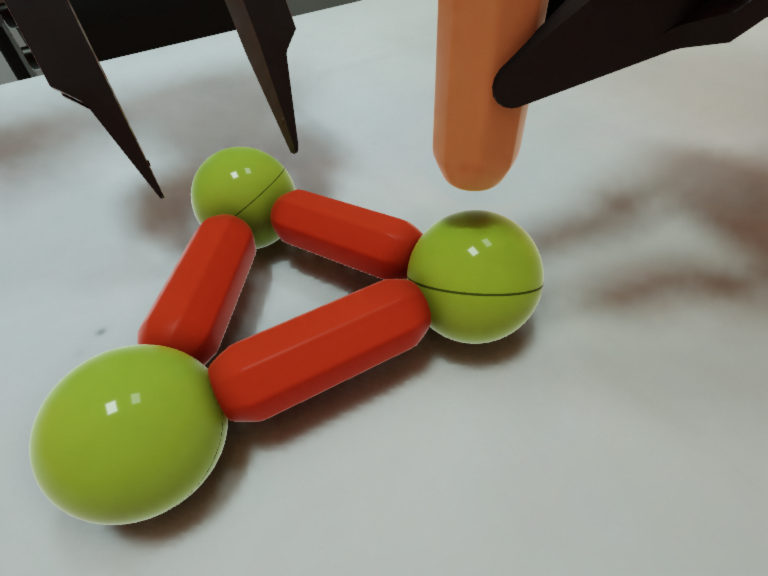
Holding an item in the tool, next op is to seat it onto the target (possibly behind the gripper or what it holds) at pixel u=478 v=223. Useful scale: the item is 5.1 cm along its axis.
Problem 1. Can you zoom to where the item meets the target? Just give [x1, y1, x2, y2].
[310, 0, 710, 400]
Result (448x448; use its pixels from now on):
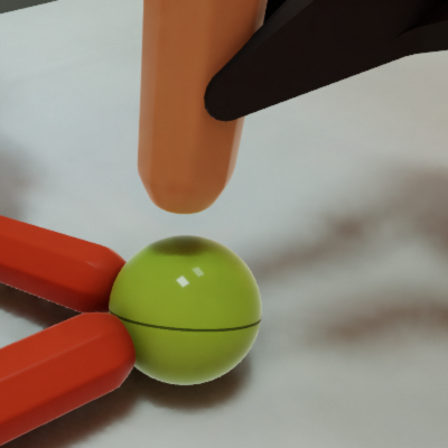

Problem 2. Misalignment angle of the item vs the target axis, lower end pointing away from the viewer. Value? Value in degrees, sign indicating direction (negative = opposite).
-2

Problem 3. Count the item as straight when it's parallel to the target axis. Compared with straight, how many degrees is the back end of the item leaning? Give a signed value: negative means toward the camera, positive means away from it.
+2°

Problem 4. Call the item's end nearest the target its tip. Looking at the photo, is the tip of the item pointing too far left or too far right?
It's pointing too far left.

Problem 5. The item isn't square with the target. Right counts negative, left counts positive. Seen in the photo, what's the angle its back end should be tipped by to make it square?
2°

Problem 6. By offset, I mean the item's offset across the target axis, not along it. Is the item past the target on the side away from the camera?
Yes

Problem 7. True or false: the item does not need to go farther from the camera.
True

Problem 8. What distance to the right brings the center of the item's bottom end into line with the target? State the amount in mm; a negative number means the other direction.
2
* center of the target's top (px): [188, 250]
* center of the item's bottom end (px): [181, 199]
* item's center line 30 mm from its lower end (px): [201, 31]
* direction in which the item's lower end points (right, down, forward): [0.04, 0.72, 0.70]

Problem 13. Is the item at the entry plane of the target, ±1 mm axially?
no
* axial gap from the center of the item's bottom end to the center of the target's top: 8 mm
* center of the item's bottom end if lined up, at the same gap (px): [192, 215]
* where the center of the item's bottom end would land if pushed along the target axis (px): [179, 233]
